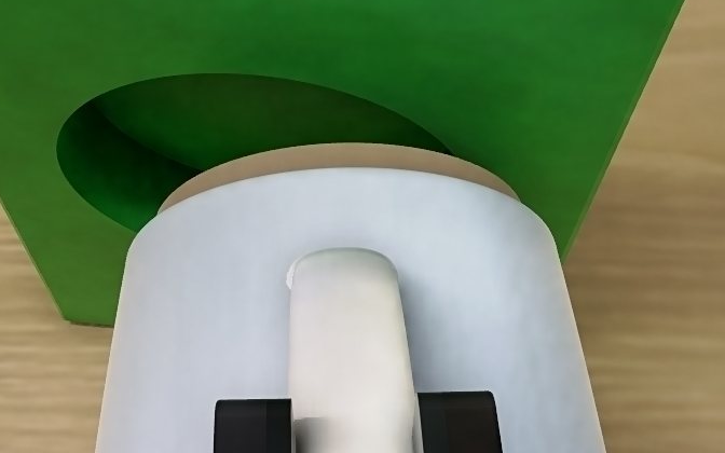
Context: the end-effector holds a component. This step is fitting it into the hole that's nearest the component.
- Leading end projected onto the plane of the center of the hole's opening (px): (343, 176)
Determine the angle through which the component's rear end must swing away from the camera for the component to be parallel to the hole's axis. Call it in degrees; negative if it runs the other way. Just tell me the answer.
0
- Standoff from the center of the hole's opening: 11.6 mm
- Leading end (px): (338, 230)
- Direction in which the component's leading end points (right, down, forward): [-0.01, -0.86, 0.51]
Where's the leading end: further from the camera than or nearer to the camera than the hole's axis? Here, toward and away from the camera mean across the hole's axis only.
Nearer
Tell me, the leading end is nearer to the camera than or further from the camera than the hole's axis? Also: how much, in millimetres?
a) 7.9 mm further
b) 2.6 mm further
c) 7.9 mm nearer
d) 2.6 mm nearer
c
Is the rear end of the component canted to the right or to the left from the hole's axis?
Right
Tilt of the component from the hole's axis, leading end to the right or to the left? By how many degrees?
Left, 7°
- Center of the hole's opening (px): (261, 185)
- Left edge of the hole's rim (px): (57, 161)
